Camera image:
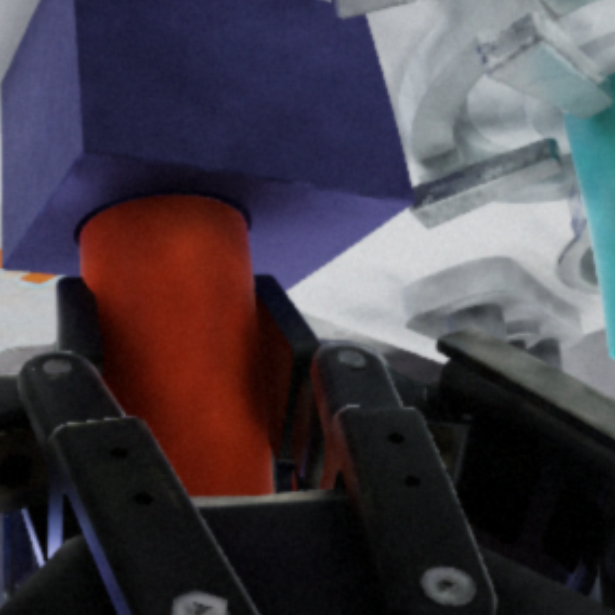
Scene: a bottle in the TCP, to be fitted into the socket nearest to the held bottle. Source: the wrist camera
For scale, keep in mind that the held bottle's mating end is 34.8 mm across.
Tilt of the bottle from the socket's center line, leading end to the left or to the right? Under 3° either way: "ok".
ok

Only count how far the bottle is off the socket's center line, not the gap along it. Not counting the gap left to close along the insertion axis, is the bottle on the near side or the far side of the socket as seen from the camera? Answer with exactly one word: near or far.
near

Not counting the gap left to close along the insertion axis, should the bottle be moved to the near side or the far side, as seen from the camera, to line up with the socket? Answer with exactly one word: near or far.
far

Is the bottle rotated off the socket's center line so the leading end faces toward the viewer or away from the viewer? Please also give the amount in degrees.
0°
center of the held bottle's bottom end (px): (163, 230)
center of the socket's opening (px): (163, 231)
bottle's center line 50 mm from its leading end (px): (179, 474)
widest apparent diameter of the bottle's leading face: 167 px
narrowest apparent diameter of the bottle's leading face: 70 px
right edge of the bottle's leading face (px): (246, 223)
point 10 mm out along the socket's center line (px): (167, 276)
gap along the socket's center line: 0.0009 m
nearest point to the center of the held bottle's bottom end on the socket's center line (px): (163, 235)
